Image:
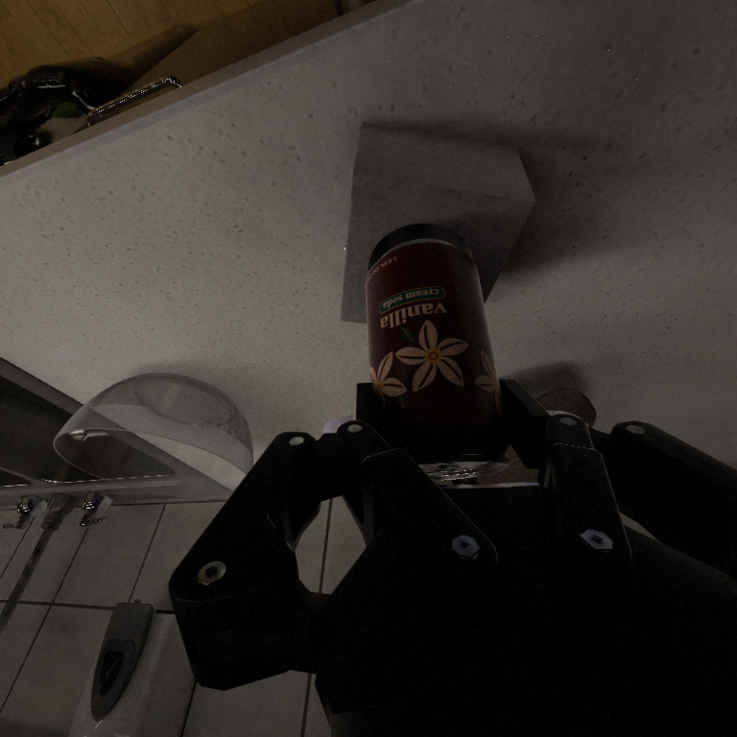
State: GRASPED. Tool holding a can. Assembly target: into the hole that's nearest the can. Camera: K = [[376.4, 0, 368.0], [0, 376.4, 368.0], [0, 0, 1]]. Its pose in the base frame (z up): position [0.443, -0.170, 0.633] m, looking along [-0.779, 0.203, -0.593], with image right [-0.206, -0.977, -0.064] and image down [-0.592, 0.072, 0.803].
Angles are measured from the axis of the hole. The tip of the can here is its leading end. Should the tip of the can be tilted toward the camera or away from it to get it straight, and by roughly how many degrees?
Away from the camera, 13°
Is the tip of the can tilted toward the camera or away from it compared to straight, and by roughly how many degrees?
Toward the camera, 13°
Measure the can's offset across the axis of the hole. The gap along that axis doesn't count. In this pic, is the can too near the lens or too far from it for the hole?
Too near
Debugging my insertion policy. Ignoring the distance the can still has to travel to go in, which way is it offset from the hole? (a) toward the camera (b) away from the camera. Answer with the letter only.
a
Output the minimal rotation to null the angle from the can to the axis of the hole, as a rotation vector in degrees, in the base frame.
[-3, 14, 0]
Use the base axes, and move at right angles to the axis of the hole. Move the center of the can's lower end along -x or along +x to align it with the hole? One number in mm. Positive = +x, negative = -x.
-10
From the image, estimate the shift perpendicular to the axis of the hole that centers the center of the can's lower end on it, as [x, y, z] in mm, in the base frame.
[-9.6, 0.2, 0.0]
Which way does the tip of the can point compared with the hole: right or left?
Left
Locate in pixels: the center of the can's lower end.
(419, 269)
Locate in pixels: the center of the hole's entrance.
(420, 269)
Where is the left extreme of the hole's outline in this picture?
(368, 273)
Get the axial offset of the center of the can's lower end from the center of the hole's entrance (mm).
11
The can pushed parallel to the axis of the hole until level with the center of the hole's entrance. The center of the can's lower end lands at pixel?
(418, 255)
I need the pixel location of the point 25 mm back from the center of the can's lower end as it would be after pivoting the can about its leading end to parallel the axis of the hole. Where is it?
(419, 302)
